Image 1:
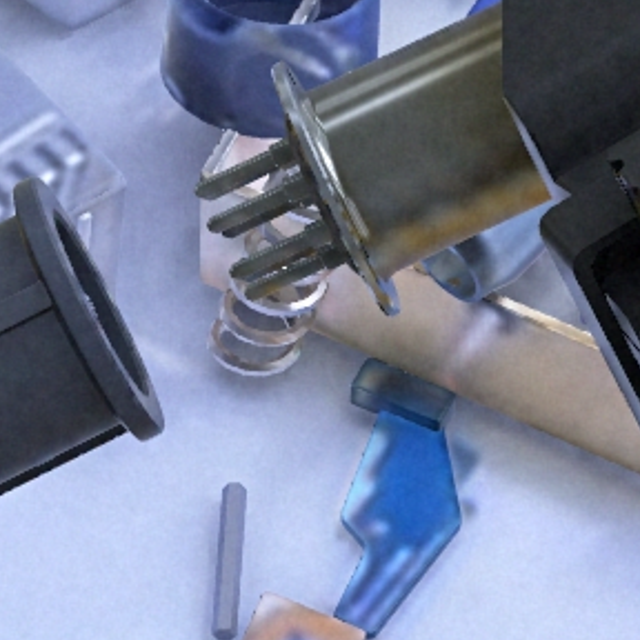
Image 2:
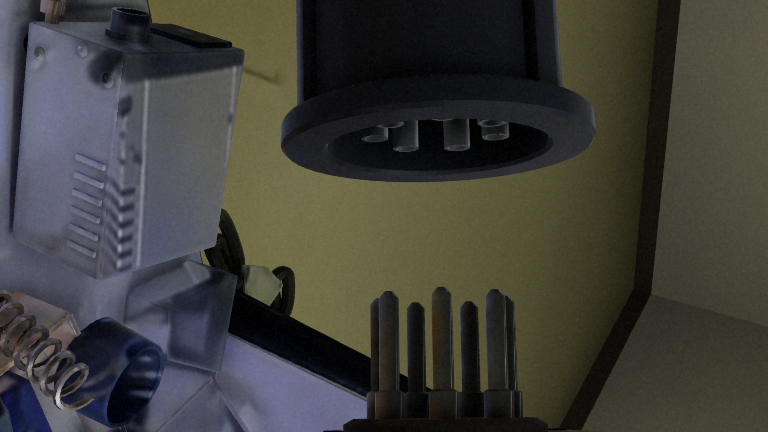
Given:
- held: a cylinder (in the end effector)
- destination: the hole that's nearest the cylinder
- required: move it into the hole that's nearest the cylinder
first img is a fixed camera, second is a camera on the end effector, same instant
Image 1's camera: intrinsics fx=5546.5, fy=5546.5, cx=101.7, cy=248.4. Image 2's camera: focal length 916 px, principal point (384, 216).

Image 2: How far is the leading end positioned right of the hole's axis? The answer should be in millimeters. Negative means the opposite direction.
0.0

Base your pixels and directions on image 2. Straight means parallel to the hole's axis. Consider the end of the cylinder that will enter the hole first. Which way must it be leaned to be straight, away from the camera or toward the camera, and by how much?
Toward the camera, 2°

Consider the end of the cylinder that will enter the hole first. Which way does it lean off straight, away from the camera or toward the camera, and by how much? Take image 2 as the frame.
Away from the camera, 2°

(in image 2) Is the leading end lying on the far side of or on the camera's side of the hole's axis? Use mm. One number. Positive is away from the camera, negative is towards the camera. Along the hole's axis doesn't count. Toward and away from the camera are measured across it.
0.0

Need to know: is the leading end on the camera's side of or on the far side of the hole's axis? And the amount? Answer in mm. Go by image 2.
0.0 mm

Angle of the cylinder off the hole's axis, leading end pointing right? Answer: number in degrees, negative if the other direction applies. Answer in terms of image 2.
1
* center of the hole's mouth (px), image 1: (100, 303)
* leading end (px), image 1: (220, 242)
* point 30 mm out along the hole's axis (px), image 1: (358, 174)
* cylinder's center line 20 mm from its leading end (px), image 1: (395, 161)
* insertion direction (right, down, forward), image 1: [-0.89, 0.45, 0.09]
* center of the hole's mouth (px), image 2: (437, 149)
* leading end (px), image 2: (441, 295)
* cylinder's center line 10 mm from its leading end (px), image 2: (444, 404)
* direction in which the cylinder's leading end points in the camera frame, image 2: [-0.01, -0.98, 0.20]
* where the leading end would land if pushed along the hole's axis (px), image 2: (437, 149)
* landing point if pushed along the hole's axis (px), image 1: (100, 303)
